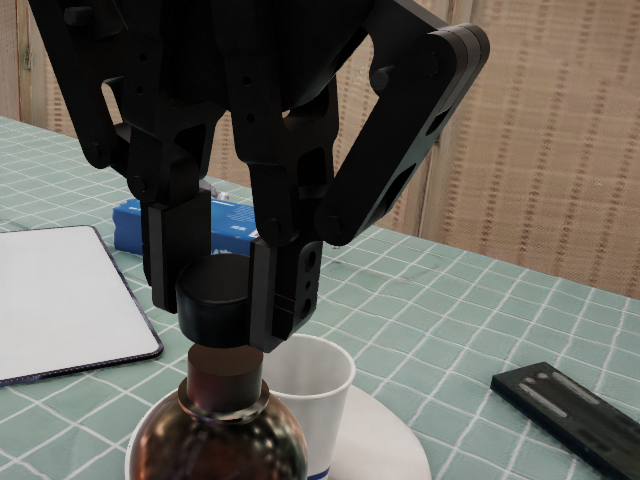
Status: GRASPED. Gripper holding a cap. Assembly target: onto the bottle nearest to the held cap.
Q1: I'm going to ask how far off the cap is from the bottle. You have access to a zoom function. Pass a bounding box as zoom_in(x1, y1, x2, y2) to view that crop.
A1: zoom_in(140, 230, 330, 420)
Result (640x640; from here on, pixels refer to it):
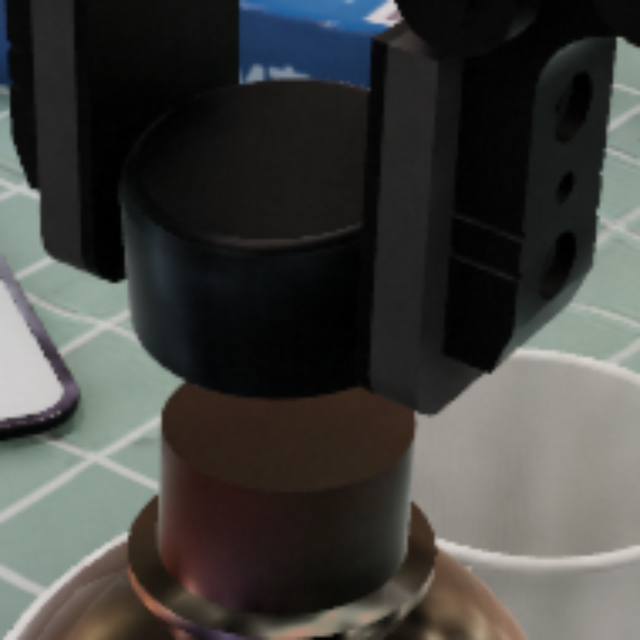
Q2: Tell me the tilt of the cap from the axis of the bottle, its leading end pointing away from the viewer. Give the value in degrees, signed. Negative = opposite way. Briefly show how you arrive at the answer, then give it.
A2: If it were straight, the cap would be seen about 61° from end-on
It's seen about 53° from end-on
Its tail end leans 61 - 53 = 8° toward the viewer, so its leading end points away from the viewer
=> 8
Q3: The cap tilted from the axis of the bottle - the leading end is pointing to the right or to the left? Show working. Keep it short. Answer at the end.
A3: Leading end at (291, 298)
10 mm back along its center line: (286, 213)
If it were straight, that would be at (296, 205)
The difference has a component of 8.9 px to the left
At about 10.68 px/mm, that's 8.9 / 10.68 = 0.8 mm
Its tail end leans asin(0.8 / 10) = 5° that way, so its leading end points to the right
=> Right
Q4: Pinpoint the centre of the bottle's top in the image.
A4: (289, 419)
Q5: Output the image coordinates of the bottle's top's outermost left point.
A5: (159, 416)
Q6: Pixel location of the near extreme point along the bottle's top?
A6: (286, 492)
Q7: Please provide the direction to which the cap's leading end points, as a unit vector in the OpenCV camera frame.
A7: [-0.02, 0.86, 0.51]
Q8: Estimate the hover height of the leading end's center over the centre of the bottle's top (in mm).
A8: 13.8
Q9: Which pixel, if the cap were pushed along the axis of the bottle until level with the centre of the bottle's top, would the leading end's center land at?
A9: (286, 420)
